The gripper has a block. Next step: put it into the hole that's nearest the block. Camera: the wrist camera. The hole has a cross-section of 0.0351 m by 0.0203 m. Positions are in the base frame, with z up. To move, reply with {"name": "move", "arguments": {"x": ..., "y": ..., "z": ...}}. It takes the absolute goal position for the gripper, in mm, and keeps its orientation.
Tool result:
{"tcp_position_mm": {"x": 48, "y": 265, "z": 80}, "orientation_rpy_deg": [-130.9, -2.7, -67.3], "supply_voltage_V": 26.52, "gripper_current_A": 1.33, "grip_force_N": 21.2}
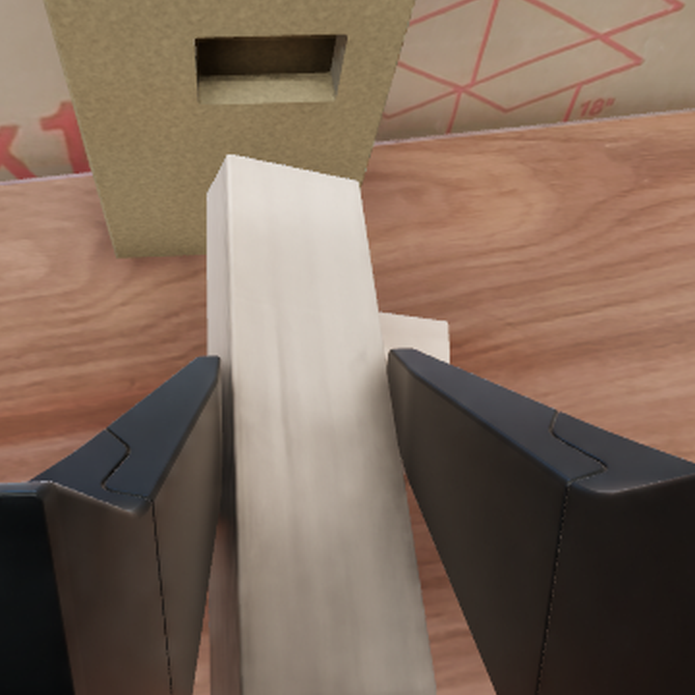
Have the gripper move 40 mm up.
{"name": "move", "arguments": {"x": 48, "y": 265, "z": 120}}
